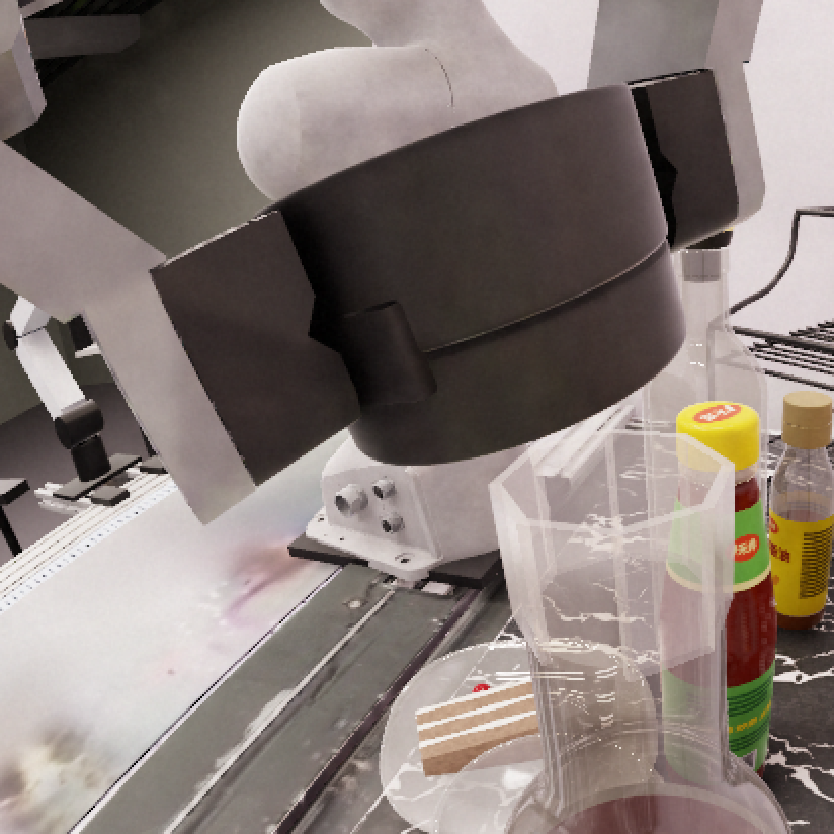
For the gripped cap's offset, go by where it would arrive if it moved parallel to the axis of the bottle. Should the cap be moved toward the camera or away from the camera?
away from the camera
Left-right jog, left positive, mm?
-8.8 mm
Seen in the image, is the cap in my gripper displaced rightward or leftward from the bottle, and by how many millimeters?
Leftward, 8.8 mm
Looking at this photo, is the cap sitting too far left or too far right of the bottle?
It's sitting too far left.
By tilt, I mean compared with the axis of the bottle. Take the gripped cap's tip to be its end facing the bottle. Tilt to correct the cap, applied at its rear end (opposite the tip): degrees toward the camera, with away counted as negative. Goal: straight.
-5°
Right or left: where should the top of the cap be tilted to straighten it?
right
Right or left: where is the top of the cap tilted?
left
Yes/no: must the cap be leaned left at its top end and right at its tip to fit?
no
